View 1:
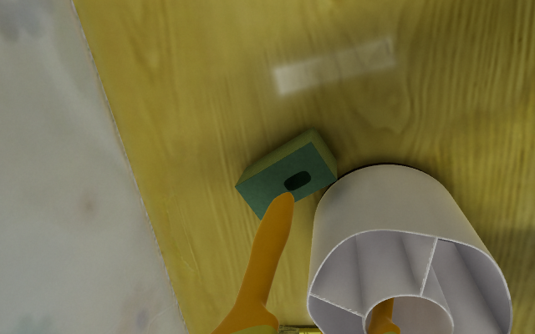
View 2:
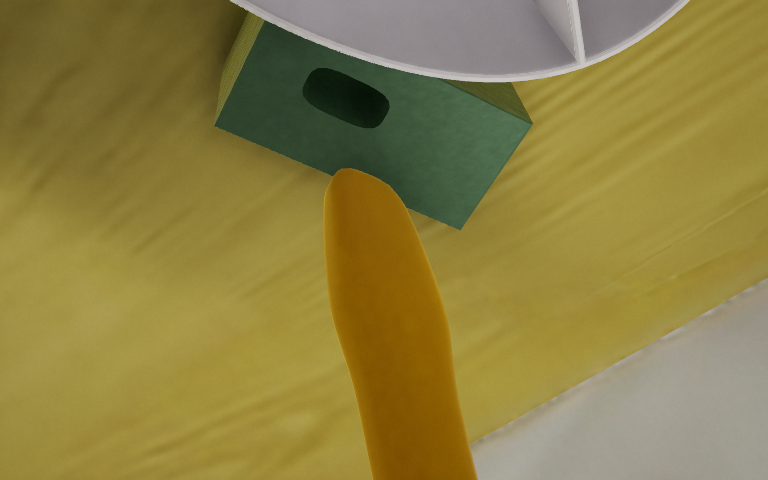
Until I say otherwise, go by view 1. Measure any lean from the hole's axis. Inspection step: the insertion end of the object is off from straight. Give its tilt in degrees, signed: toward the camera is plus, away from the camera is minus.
2°
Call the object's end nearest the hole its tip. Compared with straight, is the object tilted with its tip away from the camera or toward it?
It's tilted with its tip toward the camera.
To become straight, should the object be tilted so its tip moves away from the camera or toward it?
It should be tilted so its tip moves away from the camera.
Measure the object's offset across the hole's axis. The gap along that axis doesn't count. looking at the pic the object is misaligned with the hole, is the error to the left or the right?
to the left
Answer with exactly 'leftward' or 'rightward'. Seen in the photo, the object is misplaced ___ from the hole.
leftward
